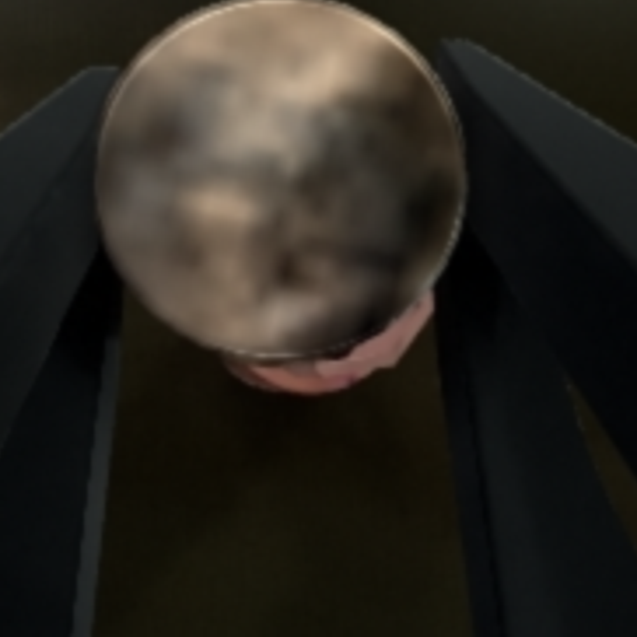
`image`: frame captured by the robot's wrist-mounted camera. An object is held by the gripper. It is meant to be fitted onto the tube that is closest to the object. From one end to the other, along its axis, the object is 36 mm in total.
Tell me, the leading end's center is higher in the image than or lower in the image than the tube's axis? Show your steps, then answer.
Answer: Leading end at (277,232), tube at (345,287)
Gap along the axis ≈ 24.9 mm
Pushed straight on, it lands at (256,256)
Its miss has a component of 30.5 px up in the image
Scale that way ≈ 8.7 px/mm
Offset = 30.5 / 8.7 = 3.5 mm
Final answer: Higher
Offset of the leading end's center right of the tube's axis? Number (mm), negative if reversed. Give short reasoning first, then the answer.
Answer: Leading end at (277,232), tube at (345,287)
Gap along the axis ≈ 24.9 mm
Pushed straight on, it lands at (256,256)
Its miss has a component of 89.1 px left
Scale that way ≈ 8.84 px/mm
Offset = 89.1 / 8.84 = 10.1 mm
Final answer: -10.1
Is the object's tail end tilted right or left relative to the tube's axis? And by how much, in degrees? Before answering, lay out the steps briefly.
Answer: Leading end at (277,232)
30 mm back along its center line: (278,184)
If it were straight, that would be at (315,186)
The difference has a component of 36.5 px left
At about 13.83 px/mm, that's 36.5 / 13.83 = 2.6 mm
Its tail end leans asin(2.6 / 30) = 5° that way, so its leading end points right
Final answer: Left, 5 degrees
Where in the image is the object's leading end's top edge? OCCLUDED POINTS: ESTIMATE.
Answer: (277,99)
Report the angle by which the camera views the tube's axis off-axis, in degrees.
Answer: 9 degrees
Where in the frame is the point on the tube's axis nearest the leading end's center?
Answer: (383,269)
